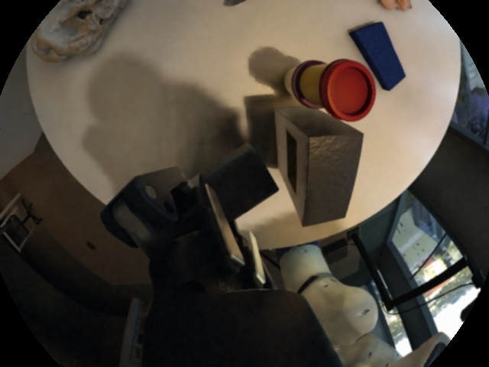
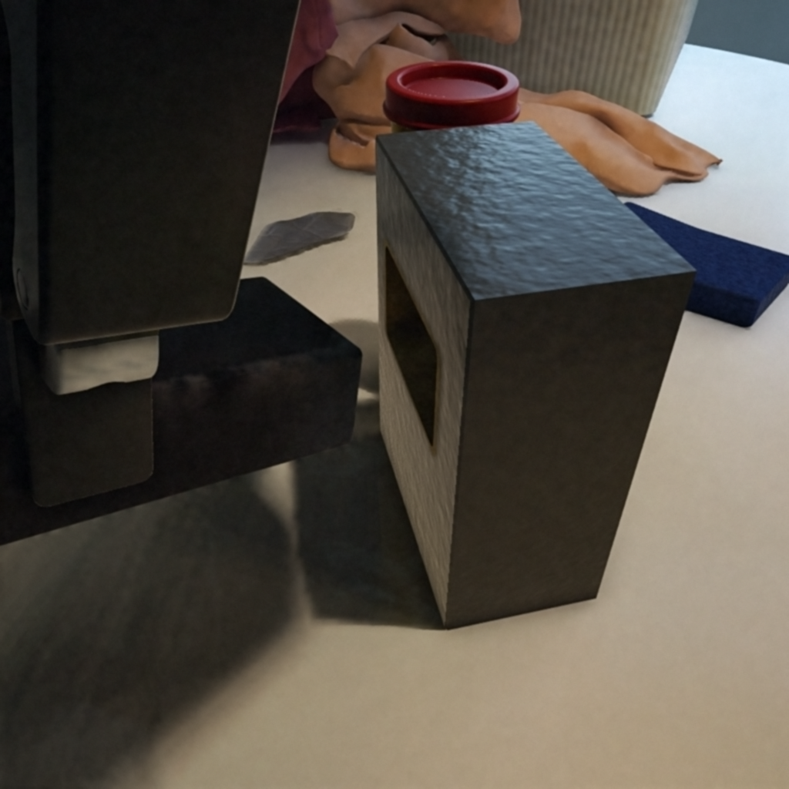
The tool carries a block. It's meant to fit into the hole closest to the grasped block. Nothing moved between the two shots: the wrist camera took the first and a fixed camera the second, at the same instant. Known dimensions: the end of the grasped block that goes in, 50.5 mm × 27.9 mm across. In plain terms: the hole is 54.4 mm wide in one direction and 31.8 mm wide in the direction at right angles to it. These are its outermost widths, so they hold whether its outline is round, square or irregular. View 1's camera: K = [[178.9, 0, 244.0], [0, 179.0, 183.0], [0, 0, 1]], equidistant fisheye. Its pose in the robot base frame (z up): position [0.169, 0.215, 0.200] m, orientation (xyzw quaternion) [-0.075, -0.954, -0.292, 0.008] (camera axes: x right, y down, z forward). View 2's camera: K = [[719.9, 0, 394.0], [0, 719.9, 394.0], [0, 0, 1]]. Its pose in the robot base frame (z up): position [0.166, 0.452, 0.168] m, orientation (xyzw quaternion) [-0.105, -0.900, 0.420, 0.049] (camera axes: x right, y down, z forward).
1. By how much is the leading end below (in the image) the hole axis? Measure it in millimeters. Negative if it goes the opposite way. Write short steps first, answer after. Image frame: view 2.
Leading end at (309, 355), hole at (407, 341)
Gap along the axis ≈ 27.1 mm
Pushed straight in, it lands at (407, 341)
Its miss has a component of 0.5 px down in the image
Scale that way ≈ 3.67 px/mm
Offset = 0.5 / 3.67 = 0.1 mm
Answer: +0.1
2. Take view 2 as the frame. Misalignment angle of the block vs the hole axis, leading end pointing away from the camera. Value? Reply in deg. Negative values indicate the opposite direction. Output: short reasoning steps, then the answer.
If it were straight, the block would be seen about 86° from end-on
It's seen about 61° from end-on
Its back end leans 86 - 61 = 25° towards the camera, so its leading end points away from the camera
Answer: +25
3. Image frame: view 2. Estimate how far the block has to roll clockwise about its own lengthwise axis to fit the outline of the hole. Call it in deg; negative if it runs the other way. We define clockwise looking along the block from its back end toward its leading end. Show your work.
Across its leading end, its midline runs from (305, 399) to (313, 308)
Matched to the hole, that would run from (302, 396) to (316, 311)
So it's rolled about 6° counterclockwise
Answer: +6
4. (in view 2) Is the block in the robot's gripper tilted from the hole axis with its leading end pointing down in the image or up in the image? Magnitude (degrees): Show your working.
Leading end at (309, 355)
50 mm back along its center line: (118, 393)
If it were straight, that would be at (113, 382)
The difference has a component of 10.1 px down in the image
At about 4.17 px/mm, that's 10.1 / 4.17 = 2.4 mm
Its back end leans asin(2.4 / 50) = 3° that way, so its leading end points up in the image
Answer: Up, 3°
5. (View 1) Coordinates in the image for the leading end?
(264, 165)
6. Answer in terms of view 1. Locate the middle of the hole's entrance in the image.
(291, 161)
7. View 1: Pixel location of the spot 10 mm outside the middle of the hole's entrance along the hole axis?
(281, 163)
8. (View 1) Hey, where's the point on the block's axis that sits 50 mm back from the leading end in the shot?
(220, 194)
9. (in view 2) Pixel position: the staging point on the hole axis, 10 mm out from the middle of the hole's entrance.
(372, 346)
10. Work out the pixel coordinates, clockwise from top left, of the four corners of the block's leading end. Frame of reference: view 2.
(267, 274), (367, 349), (355, 445), (263, 360)
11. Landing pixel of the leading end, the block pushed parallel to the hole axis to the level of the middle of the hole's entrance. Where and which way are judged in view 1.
(291, 161)
